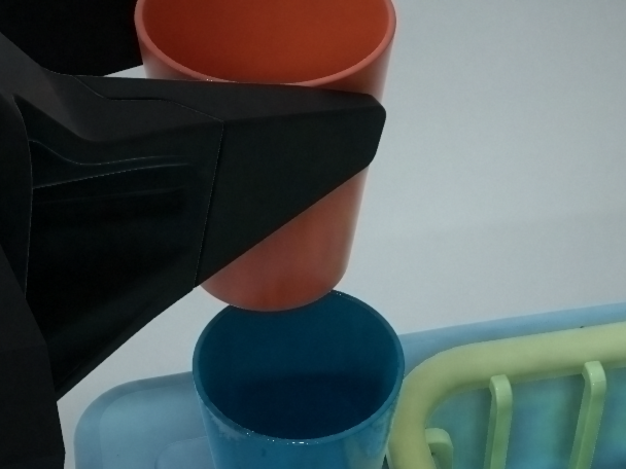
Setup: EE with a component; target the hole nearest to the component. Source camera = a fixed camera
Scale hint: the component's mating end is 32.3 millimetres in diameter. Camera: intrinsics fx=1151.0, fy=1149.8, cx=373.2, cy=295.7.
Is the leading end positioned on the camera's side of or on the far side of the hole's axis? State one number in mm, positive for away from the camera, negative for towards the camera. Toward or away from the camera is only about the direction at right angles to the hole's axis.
13
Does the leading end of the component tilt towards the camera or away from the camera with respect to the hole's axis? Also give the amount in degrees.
1 degree away
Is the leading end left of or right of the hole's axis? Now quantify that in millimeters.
5 mm left
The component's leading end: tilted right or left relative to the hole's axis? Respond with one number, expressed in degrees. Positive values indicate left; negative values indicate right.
1
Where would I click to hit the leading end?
(268, 254)
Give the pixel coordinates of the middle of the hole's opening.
(299, 359)
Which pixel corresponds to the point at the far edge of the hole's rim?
(297, 288)
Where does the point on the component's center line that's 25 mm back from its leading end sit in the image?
(267, 151)
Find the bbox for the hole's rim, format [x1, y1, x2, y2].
[200, 289, 399, 439]
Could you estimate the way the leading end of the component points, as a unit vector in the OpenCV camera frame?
[-0.06, 0.69, 0.72]
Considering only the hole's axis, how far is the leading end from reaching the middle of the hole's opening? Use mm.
16 mm
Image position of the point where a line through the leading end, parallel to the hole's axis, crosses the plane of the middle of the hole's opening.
(270, 312)
